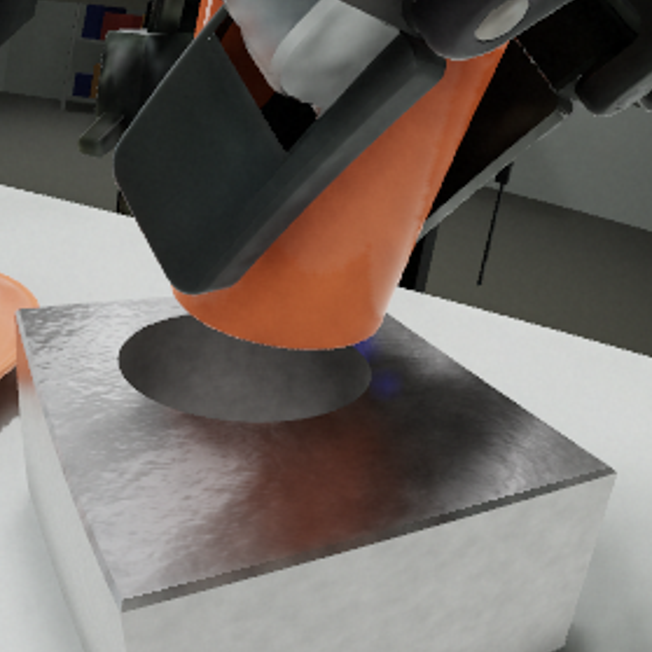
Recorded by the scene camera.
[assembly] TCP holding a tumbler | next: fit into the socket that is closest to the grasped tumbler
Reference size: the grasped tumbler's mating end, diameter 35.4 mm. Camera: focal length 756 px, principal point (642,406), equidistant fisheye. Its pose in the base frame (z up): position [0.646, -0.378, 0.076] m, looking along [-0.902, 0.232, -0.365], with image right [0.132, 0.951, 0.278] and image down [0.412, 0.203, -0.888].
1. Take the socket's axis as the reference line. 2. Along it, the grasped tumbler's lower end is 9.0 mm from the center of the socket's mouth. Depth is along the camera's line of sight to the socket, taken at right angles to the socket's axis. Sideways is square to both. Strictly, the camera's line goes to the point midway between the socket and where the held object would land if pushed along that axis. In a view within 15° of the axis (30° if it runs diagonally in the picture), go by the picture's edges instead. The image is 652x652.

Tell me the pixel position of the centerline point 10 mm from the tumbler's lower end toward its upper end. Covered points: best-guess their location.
(291,231)

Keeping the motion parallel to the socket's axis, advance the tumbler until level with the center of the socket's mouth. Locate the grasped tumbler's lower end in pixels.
(269,360)

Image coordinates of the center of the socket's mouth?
(245,358)

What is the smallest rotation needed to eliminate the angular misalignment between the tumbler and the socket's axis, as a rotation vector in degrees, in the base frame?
[5, -2, 0]

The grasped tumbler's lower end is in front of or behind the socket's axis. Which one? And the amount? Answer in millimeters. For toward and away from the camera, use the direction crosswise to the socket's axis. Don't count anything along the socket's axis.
0 mm

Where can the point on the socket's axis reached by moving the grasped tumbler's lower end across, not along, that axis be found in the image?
(250,297)

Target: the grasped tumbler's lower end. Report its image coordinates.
(276,299)

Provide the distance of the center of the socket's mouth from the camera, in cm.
11.0 cm

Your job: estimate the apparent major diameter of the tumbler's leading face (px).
215

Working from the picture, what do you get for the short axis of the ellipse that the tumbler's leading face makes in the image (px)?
88

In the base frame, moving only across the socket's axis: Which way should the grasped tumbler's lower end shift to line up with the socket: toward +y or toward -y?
-y

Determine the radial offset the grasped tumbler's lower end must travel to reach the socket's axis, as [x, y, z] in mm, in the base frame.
[1.3, -3.4, 0.0]

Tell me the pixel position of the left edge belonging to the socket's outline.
(120,348)

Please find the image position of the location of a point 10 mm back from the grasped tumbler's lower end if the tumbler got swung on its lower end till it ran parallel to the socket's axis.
(286,229)

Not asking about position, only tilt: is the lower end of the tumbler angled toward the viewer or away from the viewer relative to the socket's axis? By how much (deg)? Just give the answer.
4° away

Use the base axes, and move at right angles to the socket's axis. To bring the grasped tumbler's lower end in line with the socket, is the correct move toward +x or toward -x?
+x

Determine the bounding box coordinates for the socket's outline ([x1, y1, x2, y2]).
[117, 311, 371, 422]

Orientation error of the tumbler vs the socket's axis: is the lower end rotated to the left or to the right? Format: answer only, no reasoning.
Left

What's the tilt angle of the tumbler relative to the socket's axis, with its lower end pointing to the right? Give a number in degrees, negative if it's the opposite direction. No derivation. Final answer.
-5

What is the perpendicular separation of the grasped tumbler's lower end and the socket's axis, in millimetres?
4
